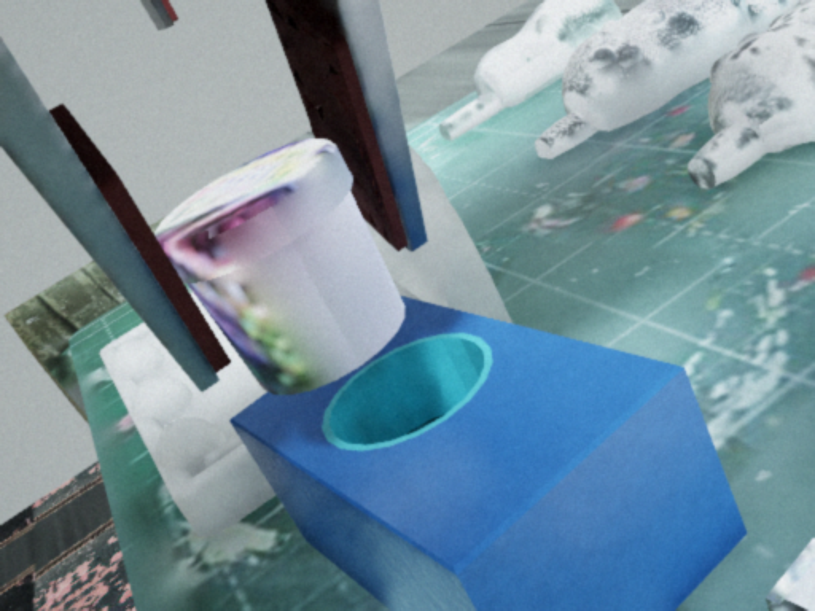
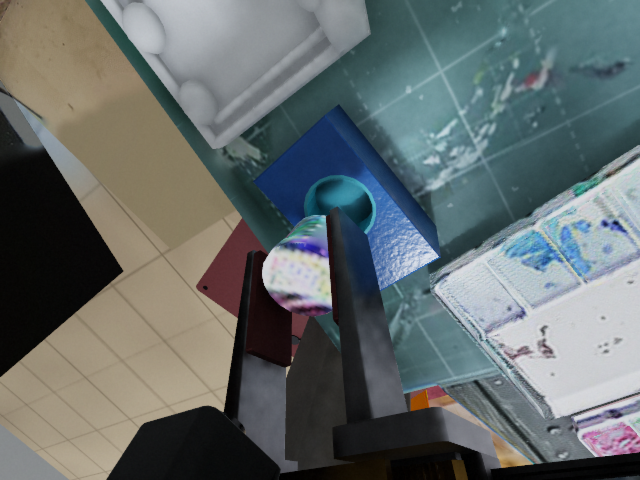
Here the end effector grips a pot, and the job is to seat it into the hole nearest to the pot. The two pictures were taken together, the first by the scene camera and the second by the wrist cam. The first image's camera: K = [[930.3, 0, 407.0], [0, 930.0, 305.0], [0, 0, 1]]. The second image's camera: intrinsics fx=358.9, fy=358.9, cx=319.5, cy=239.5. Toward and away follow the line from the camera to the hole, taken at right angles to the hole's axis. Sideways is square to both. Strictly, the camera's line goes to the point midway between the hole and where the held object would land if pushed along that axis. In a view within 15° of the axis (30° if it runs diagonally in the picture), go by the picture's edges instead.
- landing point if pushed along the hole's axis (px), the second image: (329, 226)
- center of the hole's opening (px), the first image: (405, 388)
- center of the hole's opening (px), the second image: (339, 210)
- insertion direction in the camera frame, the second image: [0.22, -0.46, 0.86]
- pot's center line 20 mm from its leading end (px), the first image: (274, 245)
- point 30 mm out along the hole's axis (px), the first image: (333, 252)
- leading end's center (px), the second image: (321, 243)

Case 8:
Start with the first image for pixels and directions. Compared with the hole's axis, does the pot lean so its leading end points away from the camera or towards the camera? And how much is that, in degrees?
0 degrees
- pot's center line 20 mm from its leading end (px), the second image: (310, 267)
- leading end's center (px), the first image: (331, 342)
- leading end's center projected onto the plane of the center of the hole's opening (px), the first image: (376, 423)

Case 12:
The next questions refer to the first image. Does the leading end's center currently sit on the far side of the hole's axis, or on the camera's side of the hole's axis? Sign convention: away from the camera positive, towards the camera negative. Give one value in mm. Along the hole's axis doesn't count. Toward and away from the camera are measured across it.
-6.4

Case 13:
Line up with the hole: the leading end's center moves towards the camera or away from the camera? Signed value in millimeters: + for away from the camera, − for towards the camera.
+6.4
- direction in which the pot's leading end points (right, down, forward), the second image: [0.23, -0.47, 0.85]

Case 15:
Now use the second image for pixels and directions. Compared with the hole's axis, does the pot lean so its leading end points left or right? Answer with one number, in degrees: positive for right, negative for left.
+1

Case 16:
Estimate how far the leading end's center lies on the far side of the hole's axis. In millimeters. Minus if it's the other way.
+9.9

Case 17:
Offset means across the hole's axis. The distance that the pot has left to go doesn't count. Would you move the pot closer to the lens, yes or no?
Yes
